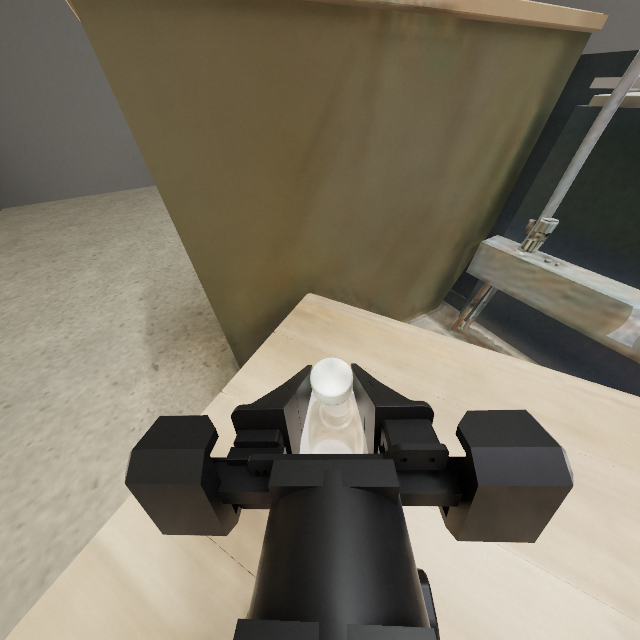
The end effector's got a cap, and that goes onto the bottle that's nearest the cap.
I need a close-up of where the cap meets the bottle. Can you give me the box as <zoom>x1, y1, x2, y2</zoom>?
<zoom>280, 320, 380, 420</zoom>
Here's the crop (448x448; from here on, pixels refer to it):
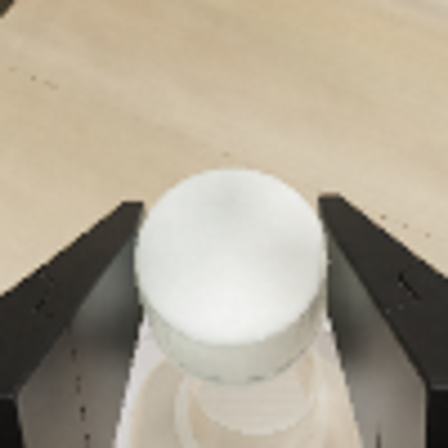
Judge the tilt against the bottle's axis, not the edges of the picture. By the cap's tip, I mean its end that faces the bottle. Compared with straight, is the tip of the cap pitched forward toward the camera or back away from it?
The tip is pitched back away from the camera.
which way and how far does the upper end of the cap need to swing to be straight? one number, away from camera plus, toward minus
+5°
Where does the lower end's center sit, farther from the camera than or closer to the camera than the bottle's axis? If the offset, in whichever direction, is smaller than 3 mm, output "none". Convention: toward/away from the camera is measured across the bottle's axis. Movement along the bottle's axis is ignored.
Farther
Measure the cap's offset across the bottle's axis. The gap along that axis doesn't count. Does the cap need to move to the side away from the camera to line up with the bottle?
No
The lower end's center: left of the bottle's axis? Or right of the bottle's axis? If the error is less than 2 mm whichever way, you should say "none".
Left
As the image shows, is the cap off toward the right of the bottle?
No
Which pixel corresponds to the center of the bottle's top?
(254, 366)
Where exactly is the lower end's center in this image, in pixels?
(235, 298)
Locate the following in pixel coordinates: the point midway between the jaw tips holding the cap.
(241, 212)
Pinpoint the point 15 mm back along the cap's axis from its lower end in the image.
(231, 260)
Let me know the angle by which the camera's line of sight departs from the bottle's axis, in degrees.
26°
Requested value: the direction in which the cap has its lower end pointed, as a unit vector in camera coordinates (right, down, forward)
[0.08, 0.64, 0.76]
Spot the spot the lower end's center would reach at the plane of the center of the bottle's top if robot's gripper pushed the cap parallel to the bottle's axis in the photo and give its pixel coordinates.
(233, 332)
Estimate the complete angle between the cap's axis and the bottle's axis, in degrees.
6°
